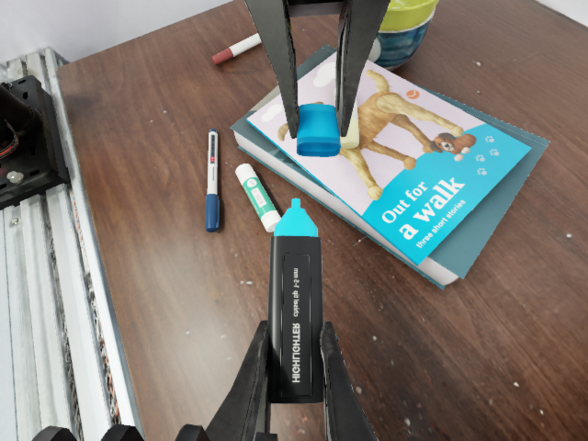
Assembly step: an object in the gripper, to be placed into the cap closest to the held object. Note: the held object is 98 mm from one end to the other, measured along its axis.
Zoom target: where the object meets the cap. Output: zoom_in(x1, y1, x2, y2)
zoom_in(210, 110, 360, 260)
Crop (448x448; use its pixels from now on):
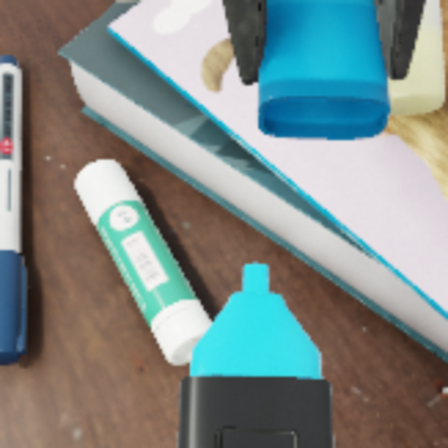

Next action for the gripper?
Shift the object 14.2 mm right and 2.7 mm to the near side. Then guide it straight in.
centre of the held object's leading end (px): [255, 263]
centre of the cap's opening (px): [323, 118]
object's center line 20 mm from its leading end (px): [255, 360]
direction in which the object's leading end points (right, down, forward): [0.01, -0.92, 0.40]

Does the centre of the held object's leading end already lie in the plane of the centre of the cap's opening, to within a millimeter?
no
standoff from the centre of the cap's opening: 31.4 mm
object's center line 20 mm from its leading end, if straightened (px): [256, 359]
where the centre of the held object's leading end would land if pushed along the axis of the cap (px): [254, 130]
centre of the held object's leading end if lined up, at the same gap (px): [330, 253]
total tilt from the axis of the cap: 1.0°
